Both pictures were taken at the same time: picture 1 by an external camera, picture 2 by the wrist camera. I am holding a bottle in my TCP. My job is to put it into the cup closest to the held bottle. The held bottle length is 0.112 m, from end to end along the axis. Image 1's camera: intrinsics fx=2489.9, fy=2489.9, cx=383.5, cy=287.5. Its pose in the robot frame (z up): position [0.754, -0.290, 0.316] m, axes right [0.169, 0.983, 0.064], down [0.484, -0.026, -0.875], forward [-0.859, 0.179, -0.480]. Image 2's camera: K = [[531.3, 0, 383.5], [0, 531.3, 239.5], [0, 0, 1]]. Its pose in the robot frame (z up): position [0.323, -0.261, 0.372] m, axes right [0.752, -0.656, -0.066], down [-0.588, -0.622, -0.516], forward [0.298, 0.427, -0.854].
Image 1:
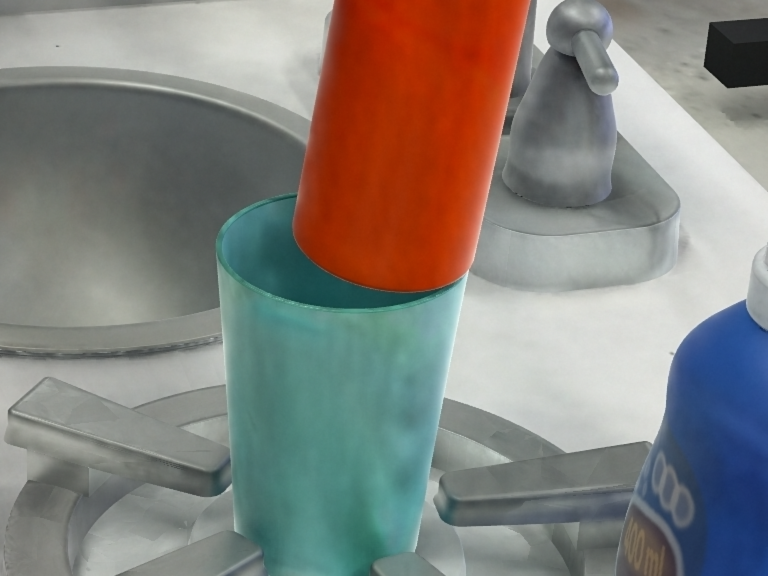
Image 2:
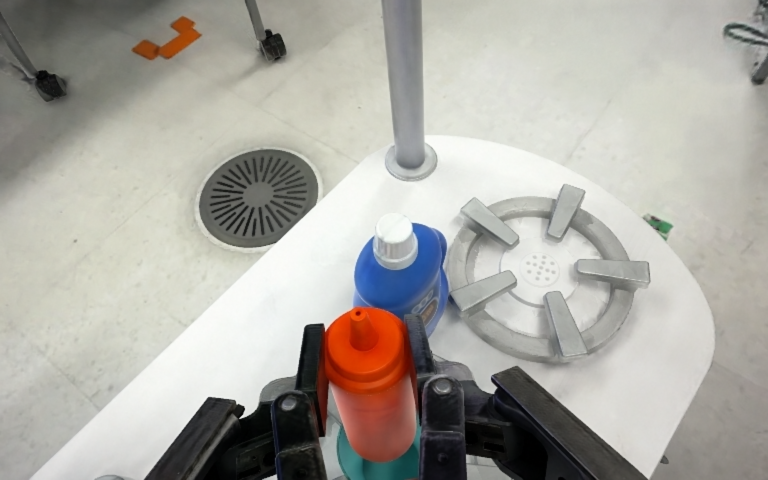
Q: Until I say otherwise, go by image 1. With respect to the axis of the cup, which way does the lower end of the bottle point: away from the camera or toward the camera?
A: away

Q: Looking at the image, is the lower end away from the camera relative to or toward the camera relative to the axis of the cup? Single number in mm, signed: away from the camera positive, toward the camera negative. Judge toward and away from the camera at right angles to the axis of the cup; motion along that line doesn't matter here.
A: -2.2

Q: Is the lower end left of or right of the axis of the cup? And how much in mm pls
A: right, 7.3 mm

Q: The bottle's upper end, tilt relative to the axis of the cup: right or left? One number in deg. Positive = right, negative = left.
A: +6

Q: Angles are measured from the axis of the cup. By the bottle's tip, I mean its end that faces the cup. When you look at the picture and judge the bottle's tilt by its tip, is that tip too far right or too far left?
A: The tip is too far left.
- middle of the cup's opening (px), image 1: x=343, y=248
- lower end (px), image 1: x=382, y=243
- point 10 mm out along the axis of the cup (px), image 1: x=346, y=201
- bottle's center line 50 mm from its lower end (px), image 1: x=430, y=8
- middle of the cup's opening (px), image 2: x=385, y=443
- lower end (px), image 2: x=381, y=426
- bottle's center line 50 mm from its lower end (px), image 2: x=373, y=386
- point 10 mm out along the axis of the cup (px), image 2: x=383, y=439
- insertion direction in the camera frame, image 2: [0.07, 0.52, 0.85]
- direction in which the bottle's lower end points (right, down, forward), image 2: [0.06, 0.62, 0.78]
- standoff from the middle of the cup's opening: 2.8 mm
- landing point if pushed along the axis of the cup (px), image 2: x=381, y=428
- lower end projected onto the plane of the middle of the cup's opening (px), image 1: x=381, y=256
